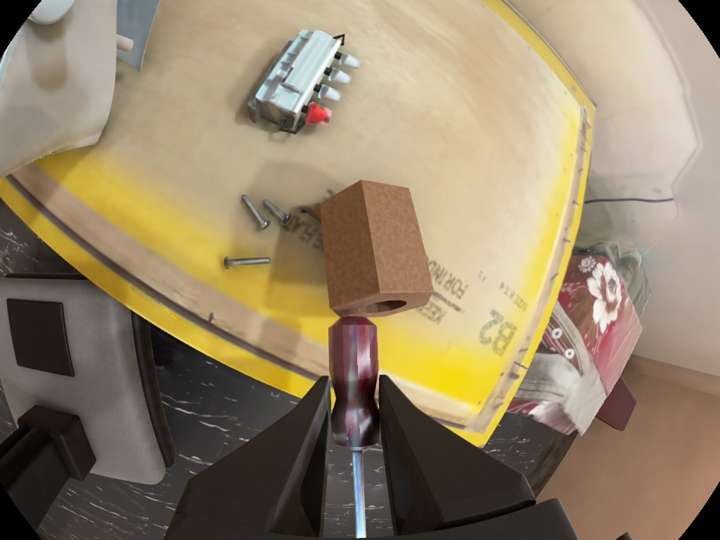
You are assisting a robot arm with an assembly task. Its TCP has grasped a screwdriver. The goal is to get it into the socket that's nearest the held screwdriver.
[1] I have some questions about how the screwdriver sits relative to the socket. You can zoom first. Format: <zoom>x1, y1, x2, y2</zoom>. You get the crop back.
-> <zoom>200, 250, 420, 470</zoom>
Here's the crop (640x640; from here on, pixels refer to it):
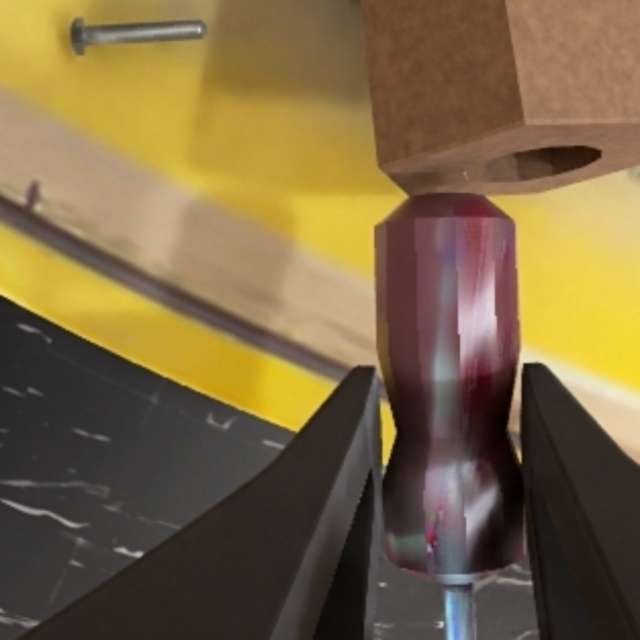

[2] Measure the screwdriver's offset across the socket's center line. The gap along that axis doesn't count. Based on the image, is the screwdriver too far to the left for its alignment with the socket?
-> Yes

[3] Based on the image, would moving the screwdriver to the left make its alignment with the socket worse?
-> Yes

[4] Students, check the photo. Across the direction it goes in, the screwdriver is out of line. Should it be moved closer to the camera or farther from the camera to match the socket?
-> Farther

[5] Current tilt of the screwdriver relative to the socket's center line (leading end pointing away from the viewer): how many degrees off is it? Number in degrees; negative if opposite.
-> -2.2

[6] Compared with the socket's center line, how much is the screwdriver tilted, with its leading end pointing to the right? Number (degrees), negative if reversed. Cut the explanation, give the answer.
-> 5.9

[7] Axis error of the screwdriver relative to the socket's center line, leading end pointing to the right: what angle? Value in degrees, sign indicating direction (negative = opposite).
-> 5.9
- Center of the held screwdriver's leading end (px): (445, 198)
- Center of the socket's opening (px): (533, 165)
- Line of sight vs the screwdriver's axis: 81.7 degrees
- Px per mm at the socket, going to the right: 6.6
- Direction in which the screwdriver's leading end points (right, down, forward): [-0.03, -0.95, 0.31]
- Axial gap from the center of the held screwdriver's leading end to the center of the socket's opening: 4 mm
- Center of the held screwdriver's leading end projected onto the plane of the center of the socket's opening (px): (442, 174)
